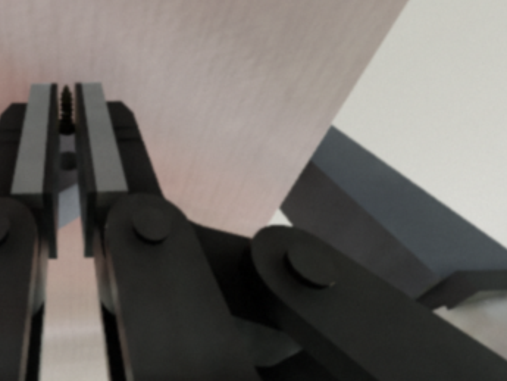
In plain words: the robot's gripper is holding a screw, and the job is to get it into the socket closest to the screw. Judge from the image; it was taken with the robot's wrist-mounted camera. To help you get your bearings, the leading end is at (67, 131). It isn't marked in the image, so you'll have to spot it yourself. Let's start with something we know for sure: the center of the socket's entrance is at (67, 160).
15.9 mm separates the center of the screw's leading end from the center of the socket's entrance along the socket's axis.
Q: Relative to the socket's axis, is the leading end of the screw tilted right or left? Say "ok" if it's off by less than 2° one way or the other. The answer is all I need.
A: ok

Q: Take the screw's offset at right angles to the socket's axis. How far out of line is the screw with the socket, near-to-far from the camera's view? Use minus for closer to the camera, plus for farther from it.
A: -5.4 mm

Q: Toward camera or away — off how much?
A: 5.4 mm toward the camera.

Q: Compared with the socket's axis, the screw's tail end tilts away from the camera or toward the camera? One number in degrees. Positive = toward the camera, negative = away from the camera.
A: -3.1
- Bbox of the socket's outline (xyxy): [53, 151, 82, 170]
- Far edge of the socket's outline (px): (67, 151)
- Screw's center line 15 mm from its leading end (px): (66, 83)
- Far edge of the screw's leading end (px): (67, 126)
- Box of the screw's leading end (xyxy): [56, 126, 77, 137]
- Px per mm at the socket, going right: 3.0
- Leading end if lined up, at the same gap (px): (67, 121)
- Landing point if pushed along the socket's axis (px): (67, 171)
